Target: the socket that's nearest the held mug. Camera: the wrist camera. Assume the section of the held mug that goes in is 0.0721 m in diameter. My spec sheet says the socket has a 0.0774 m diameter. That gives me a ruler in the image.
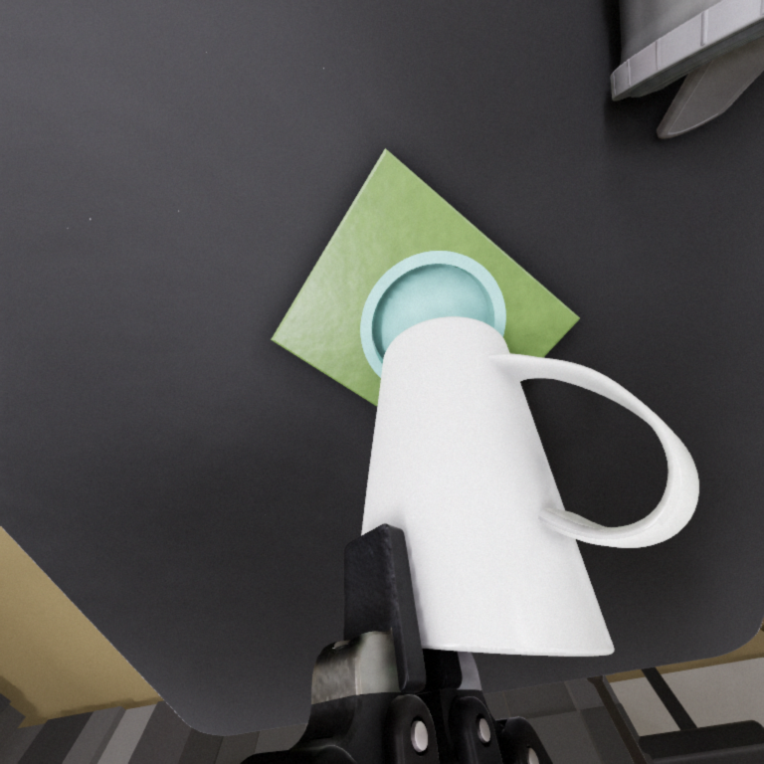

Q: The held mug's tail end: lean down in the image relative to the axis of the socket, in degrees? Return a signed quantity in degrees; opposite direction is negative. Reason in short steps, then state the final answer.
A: Leading end at (443,360)
50 mm back along its center line: (451,438)
If it were straight, that would be at (466,396)
The difference has a component of 49.7 px down in the image
At about 1.92 px/mm, that's 49.7 / 1.92 = 25.9 mm
Its tail end leans asin(25.9 / 50) = 31° that way, so its leading end points up in the image
Answer: 31

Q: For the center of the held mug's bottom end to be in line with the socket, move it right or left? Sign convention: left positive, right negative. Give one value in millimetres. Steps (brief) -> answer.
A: Leading end at (443,360), socket at (433,329)
Gap along the axis ≈ 18.3 mm
Pushed straight in, it lands at (437,351)
Its miss has a component of 5.7 px right
Scale that way ≈ 1.58 px/mm
Offset = 5.7 / 1.58 = 3.6 mm
Answer: 3.6

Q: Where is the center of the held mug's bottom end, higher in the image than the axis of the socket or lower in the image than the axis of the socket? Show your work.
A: Leading end at (443,360), socket at (433,329)
Gap along the axis ≈ 18.3 mm
Pushed straight in, it lands at (437,351)
Its miss has a component of 21.8 px down in the image
Scale that way ≈ 1.55 px/mm
Offset = 21.8 / 1.55 = 14.1 mm
Answer: Lower

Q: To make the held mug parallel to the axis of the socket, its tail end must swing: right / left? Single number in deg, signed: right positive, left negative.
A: 3

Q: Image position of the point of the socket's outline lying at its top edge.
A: (437,263)

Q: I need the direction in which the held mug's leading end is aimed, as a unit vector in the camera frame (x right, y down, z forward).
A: [0.04, -0.80, 0.60]

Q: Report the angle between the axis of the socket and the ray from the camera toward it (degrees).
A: 16
